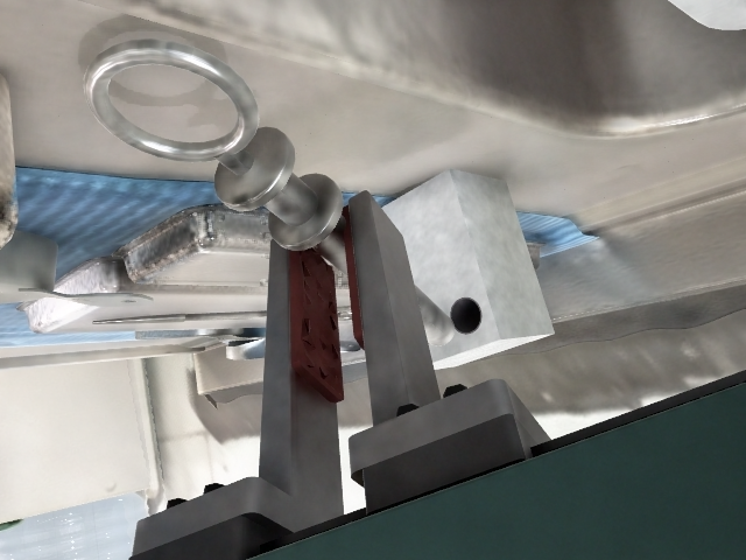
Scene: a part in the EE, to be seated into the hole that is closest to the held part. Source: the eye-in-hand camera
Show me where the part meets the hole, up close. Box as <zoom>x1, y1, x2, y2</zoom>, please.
<zoom>390, 280, 510, 400</zoom>
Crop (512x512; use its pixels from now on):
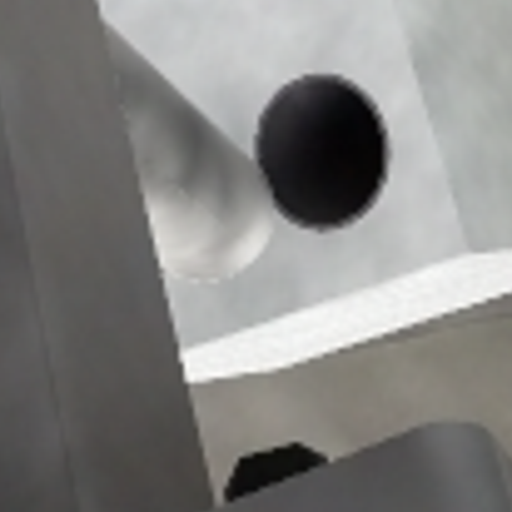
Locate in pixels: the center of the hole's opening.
[321, 152]
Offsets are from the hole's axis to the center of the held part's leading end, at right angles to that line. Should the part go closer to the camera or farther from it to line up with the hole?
Farther
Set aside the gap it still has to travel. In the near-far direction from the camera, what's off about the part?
It's too near the camera.
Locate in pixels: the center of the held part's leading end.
[218, 223]
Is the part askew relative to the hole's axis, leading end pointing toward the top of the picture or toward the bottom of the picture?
down
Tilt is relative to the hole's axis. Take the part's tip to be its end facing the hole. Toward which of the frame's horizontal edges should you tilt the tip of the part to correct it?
Toward the top edge
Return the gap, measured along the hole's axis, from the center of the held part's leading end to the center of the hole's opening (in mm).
18.6 mm
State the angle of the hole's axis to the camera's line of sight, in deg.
35°
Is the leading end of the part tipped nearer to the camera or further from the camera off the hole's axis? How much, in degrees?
further, 13°
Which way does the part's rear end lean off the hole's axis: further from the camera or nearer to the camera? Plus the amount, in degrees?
nearer, 13°
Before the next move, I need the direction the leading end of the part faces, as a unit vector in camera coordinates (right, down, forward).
[0.48, 0.40, 0.78]
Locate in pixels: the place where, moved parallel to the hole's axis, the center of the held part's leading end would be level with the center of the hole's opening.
[363, 210]
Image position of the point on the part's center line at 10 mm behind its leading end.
[160, 174]
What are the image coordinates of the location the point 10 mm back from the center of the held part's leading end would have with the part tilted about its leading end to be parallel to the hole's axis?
[131, 230]
